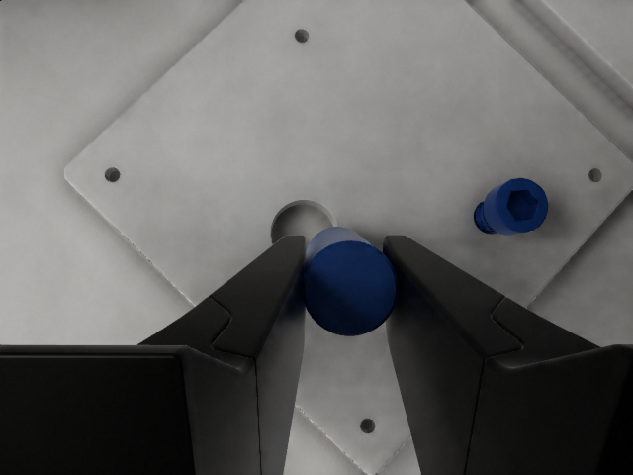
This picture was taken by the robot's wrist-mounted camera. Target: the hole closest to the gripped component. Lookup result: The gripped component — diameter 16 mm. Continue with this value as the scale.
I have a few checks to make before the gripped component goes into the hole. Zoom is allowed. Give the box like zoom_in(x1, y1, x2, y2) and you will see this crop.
zoom_in(240, 170, 470, 400)
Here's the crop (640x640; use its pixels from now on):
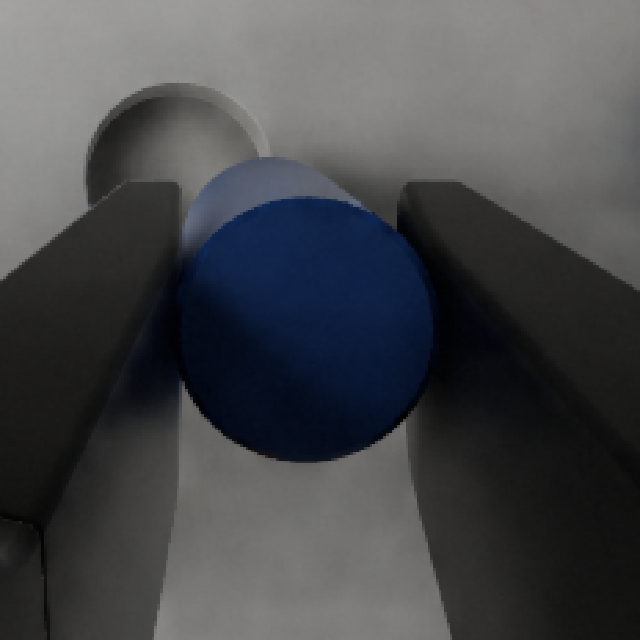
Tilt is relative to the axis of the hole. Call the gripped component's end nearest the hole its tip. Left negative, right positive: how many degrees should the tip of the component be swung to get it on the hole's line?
-4°
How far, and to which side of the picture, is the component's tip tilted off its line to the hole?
4° to the right
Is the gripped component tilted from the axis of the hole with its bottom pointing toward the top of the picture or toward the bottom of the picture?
up
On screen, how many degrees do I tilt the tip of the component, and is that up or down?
9°, down
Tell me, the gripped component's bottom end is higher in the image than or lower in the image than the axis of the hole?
lower
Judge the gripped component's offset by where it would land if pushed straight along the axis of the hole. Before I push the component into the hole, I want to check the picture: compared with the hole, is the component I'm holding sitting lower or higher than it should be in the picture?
lower
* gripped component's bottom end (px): (270, 245)
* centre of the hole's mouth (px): (179, 175)
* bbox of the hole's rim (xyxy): [86, 84, 271, 268]
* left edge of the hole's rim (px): (85, 174)
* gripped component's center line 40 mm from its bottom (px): (297, 309)
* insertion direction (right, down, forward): [-0.07, 0.09, 0.99]
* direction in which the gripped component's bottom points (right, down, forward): [-0.01, -0.07, 1.00]
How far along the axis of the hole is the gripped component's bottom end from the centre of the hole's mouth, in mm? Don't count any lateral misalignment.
Can't tell exactly when looking along the axis: probably 0 to 9 mm. A side view would help.
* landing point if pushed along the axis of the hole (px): (265, 247)
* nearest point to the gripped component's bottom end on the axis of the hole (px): (181, 171)
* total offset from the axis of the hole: 10 mm
